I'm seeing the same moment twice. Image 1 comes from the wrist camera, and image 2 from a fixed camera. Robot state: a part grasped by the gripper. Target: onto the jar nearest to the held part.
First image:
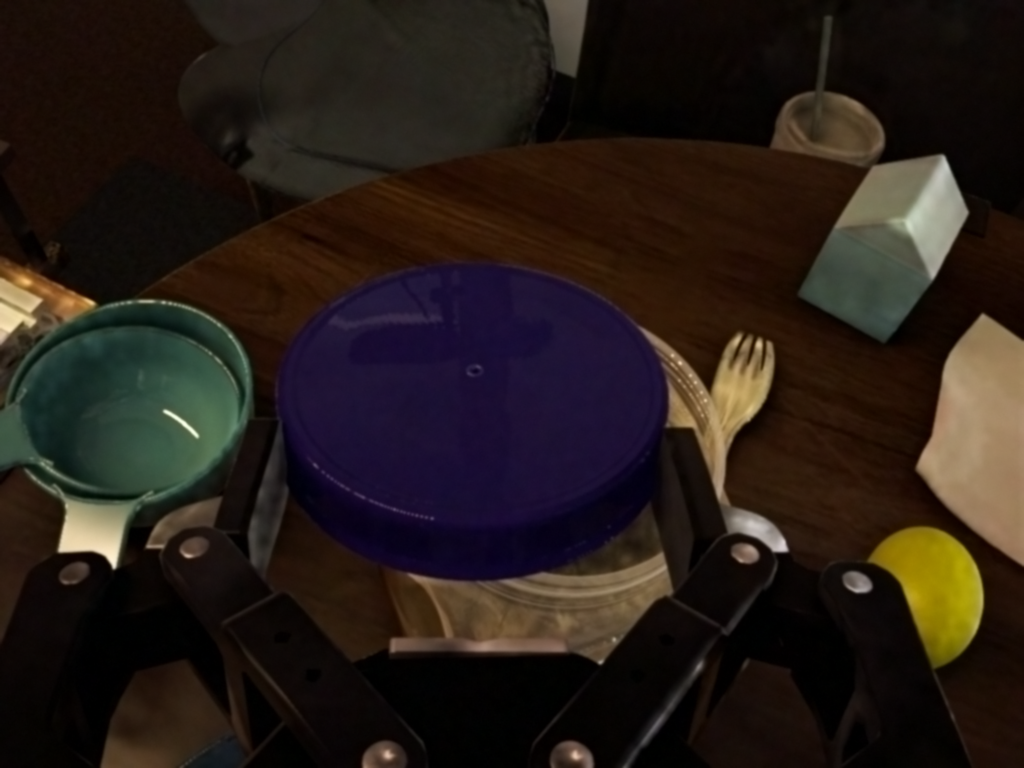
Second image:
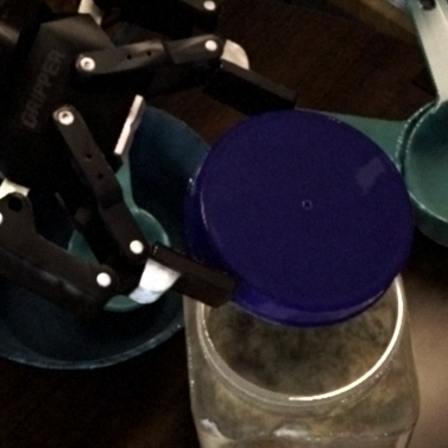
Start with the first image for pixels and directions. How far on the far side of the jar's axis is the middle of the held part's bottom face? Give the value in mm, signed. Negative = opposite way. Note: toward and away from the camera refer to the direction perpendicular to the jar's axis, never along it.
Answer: -14

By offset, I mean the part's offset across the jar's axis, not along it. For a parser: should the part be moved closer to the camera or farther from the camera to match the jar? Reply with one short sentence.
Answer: It should be moved farther from the camera.

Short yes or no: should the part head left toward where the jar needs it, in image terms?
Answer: No

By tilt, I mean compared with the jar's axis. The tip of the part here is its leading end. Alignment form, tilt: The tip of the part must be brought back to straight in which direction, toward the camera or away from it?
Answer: The tip must be brought back 16.3° away from the camera.

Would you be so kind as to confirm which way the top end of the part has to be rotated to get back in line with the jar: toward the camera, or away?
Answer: Toward

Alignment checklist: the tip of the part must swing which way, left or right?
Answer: left

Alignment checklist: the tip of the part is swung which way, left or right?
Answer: right

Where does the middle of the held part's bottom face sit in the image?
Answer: (473, 422)

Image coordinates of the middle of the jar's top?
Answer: (568, 432)

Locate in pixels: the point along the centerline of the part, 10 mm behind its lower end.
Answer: (474, 392)

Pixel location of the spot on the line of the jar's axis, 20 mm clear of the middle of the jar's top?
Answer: (578, 395)

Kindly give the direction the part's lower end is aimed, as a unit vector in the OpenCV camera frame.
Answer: [-0.05, 0.74, 0.67]

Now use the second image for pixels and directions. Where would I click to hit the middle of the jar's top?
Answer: (298, 303)

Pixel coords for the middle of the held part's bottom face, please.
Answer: (294, 222)

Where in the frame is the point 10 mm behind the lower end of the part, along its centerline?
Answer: (301, 212)

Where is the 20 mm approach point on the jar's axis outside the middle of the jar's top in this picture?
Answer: (299, 283)

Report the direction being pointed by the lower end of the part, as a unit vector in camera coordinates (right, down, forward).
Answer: [-0.10, 0.35, 0.93]

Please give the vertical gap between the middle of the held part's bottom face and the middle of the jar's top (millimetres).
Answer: 21

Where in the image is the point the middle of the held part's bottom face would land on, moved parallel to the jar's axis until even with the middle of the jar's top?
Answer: (293, 245)

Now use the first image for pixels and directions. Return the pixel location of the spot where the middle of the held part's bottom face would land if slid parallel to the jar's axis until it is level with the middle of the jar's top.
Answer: (470, 460)

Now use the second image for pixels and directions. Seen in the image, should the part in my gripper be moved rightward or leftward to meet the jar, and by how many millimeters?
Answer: Rightward, 3 mm
